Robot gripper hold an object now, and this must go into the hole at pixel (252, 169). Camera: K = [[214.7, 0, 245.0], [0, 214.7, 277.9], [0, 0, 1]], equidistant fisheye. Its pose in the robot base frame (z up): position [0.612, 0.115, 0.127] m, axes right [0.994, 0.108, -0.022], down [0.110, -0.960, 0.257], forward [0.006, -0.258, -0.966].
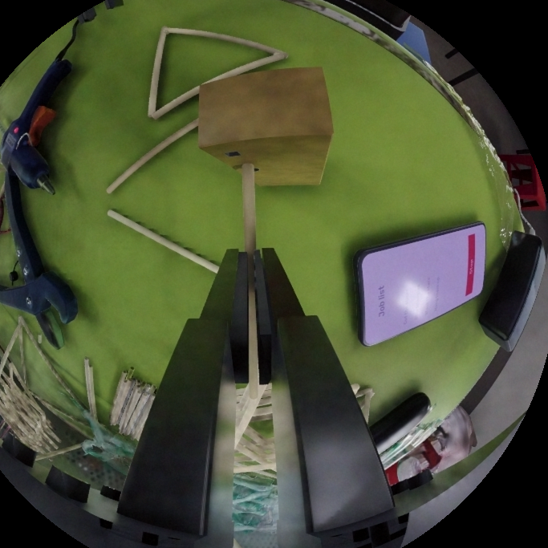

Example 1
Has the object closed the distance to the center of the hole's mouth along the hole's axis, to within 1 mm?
Yes
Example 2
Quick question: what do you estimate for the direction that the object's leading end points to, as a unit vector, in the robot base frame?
[-0.14, 0.99, -0.02]
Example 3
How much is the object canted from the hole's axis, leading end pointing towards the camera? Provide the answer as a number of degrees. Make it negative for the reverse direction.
-1
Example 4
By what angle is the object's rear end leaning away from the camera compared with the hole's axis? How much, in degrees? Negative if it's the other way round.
-1
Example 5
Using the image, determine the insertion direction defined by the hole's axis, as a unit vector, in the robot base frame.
[-0.14, 0.99, 0.00]
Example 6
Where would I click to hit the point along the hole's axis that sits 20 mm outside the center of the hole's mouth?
(253, 218)
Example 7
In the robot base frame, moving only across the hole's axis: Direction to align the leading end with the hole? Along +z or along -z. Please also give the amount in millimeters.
-z, 9.6 mm
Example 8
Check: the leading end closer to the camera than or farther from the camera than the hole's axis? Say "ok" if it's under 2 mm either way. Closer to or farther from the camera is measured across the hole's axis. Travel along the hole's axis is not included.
Closer
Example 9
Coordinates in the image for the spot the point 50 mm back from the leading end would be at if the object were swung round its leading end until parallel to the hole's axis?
(252, 299)
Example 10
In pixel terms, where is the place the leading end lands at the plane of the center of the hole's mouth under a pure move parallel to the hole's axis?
(247, 163)
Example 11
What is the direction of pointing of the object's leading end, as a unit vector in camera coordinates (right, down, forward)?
[-0.03, -0.97, -0.23]
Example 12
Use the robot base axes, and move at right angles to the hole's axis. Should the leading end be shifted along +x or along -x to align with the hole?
+x
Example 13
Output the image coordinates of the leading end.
(247, 164)
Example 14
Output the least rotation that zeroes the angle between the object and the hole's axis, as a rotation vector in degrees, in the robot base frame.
[1, 0, 0]
